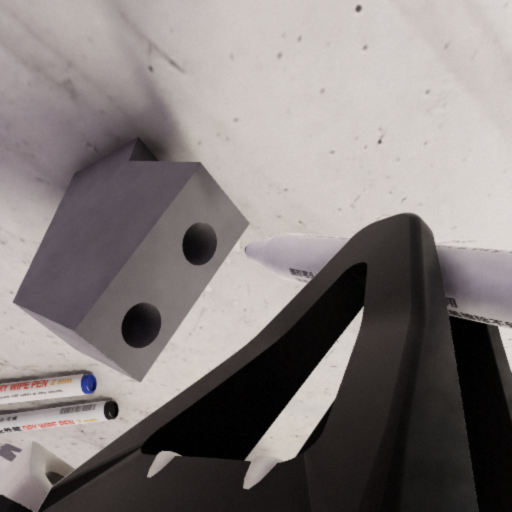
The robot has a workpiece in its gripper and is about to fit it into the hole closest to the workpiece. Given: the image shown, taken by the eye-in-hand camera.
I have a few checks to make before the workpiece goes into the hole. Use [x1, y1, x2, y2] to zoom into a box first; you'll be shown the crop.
[110, 90, 400, 380]
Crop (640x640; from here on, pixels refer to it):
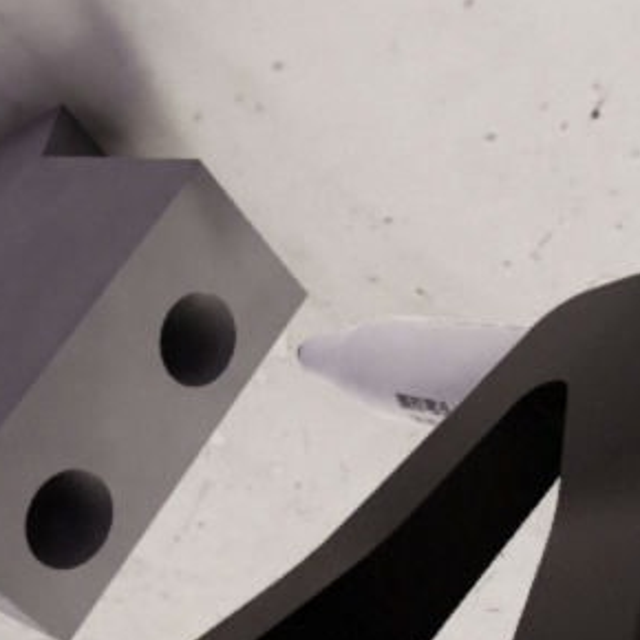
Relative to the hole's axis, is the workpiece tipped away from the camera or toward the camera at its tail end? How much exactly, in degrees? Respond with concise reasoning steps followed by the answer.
Leading end at (301, 352)
30 mm back along its center line: (410, 369)
If it were straight, that would be at (460, 380)
The difference has a component of 44.4 px toward the camera
At about 5.26 px/mm, that's 44.4 / 5.26 = 8.4 mm
Its tail end leans asin(8.4 / 30) = 16° that way, so its leading end points away from the camera
Answer: 16 degrees toward
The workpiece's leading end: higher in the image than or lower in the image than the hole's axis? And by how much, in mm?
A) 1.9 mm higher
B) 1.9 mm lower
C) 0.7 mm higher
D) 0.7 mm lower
C
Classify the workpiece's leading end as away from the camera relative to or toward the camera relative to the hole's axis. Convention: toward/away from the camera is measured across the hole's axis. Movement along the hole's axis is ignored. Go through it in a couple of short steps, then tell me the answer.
Leading end at (301, 352), hole at (198, 339)
Gap along the axis ≈ 26.7 mm
Pushed straight in, it lands at (187, 332)
Its miss has a component of 12.2 px toward the camera
Scale that way ≈ 4.97 px/mm
Offset = 12.2 / 4.97 = 2.5 mm
Answer: Toward
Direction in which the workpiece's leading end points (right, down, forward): [-0.46, -0.08, 0.88]
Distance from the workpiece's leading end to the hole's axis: 2.6 mm
